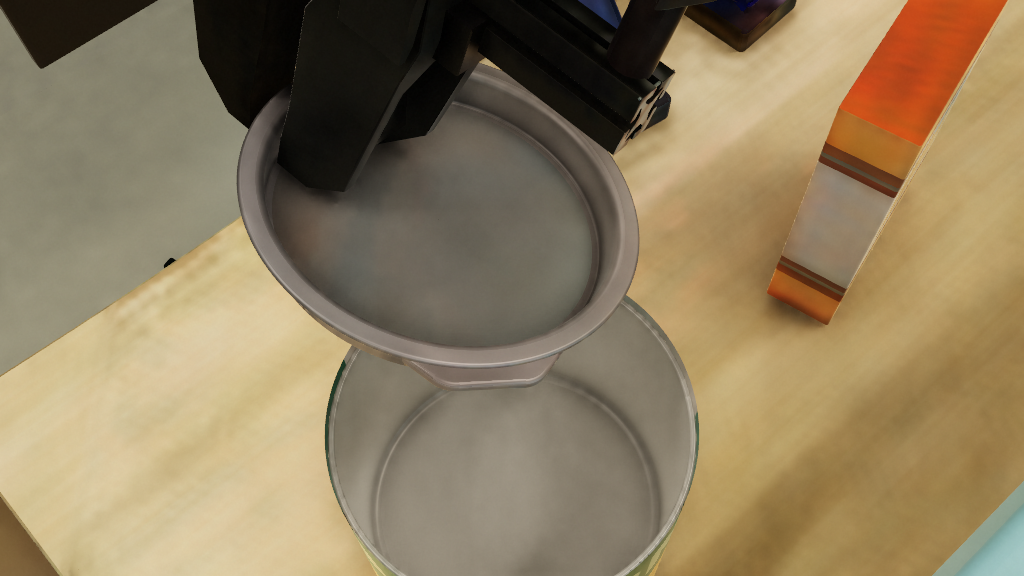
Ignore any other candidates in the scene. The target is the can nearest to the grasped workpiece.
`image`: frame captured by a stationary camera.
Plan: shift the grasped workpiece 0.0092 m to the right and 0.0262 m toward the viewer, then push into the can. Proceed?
Not yet. Tilt the grasped workpiece's back end 19° to the left and 7° toward the viewer, pivoting on its leading end. Then make that move, and slide it straight in.
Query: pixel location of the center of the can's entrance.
[511, 425]
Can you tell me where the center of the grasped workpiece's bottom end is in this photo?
[435, 226]
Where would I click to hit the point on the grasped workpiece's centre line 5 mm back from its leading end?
[442, 207]
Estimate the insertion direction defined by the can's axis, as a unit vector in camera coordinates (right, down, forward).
[0.02, 0.47, 0.88]
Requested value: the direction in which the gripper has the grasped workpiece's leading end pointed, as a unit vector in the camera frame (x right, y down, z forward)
[-0.29, 0.58, 0.76]
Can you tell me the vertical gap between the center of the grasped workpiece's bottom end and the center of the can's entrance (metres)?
0.0264
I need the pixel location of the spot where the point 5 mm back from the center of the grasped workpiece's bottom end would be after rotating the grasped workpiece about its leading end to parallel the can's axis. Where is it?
[433, 210]
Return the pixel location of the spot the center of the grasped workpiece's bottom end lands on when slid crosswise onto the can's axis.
[508, 363]
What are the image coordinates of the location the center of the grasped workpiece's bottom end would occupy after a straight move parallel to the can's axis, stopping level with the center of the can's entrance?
[446, 299]
